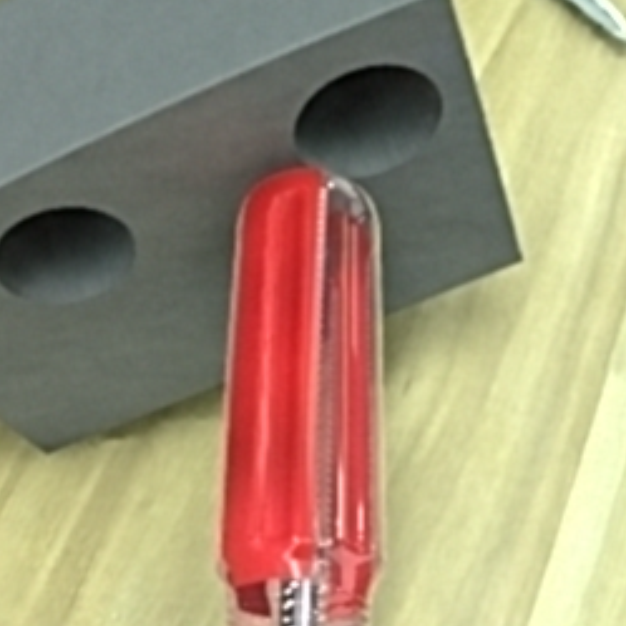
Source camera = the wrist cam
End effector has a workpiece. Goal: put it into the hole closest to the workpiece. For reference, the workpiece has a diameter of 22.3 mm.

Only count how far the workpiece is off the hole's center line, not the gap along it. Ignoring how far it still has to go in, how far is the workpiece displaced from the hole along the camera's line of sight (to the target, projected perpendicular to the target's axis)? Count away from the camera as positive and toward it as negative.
+10 mm
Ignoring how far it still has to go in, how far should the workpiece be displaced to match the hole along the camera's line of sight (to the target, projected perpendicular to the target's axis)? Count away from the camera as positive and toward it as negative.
-10 mm
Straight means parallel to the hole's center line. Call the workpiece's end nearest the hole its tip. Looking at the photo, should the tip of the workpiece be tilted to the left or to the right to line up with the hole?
To the left.
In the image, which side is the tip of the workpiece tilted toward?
Right
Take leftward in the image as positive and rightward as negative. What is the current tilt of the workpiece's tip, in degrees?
-15°
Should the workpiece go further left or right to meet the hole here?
right
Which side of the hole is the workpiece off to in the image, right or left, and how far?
Left, 13 mm
